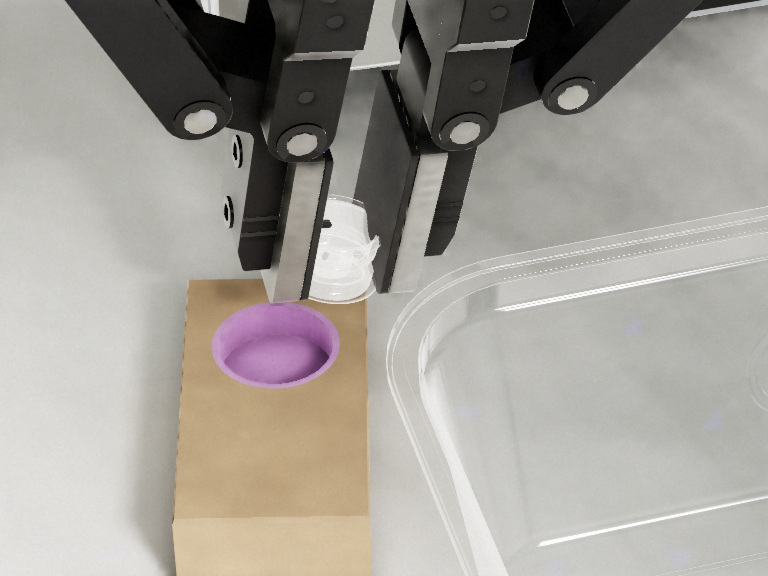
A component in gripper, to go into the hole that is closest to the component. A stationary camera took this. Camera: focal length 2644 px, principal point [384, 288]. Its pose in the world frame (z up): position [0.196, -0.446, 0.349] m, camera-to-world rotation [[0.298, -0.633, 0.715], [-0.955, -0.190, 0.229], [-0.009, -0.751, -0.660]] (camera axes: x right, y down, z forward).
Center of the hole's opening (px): [275, 344]
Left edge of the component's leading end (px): [274, 269]
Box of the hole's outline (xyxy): [218, 306, 333, 383]
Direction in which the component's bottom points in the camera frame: [-0.18, 0.81, 0.56]
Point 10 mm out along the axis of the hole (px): [273, 304]
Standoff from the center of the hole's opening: 0.0156 m
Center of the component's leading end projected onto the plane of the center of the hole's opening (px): [328, 339]

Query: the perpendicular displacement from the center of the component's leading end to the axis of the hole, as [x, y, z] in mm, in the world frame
[-4.1, 9.0, 0.0]

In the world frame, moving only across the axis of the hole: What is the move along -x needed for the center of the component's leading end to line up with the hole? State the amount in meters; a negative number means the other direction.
0.0041

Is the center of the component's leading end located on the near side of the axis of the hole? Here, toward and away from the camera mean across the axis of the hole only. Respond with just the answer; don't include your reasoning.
No

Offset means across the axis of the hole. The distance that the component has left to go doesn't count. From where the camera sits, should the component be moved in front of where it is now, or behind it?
in front

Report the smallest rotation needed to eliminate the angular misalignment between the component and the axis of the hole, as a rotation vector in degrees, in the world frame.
[-8, -10, 0]

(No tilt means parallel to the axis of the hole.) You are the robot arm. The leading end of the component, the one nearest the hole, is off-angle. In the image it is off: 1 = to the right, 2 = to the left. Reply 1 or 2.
2

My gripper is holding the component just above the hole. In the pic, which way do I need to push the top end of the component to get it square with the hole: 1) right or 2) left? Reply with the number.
2

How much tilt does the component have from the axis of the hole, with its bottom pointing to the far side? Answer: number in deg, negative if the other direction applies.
-6.2

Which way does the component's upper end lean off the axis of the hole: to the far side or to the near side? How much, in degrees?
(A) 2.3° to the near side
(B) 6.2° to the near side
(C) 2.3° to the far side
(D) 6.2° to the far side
D
